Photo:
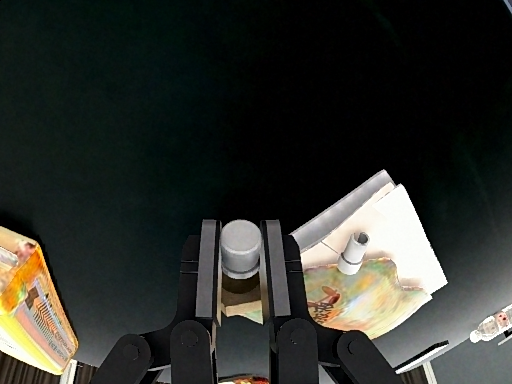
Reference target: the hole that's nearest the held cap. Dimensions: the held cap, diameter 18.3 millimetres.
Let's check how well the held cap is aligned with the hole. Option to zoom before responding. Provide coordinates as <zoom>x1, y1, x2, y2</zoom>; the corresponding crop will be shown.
<zoom>180, 210, 290, 320</zoom>
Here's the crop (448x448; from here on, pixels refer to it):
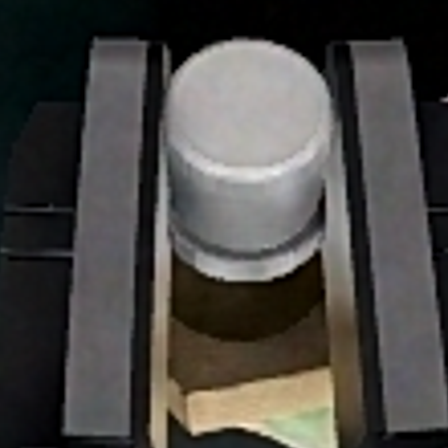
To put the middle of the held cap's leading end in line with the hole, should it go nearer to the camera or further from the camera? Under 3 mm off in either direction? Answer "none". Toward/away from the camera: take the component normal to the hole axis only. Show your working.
Leading end at (244, 202), hole at (238, 250)
Gap along the axis ≈ 14.2 mm
Pushed straight in, it lands at (241, 247)
Its miss has a component of 3.1 px further from the camera
Scale that way ≈ 8.13 px/mm
Offset = 3.1 / 8.13 = 0.4 mm
Answer: none
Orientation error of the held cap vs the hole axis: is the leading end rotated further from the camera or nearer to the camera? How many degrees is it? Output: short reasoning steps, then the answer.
Leading end at (244, 202)
10 mm back along its center line: (246, 154)
If it were straight, that would be at (246, 163)
The difference has a component of 9.4 px further from the camera
At about 9.57 px/mm, that's 9.4 / 9.57 = 1.0 mm
Its back end leans asin(1.0 / 10) = 6° that way, so its leading end points nearer to the camera
Answer: nearer, 6°
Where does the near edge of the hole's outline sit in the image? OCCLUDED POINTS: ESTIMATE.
(232, 342)
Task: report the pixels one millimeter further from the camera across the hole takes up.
8.1
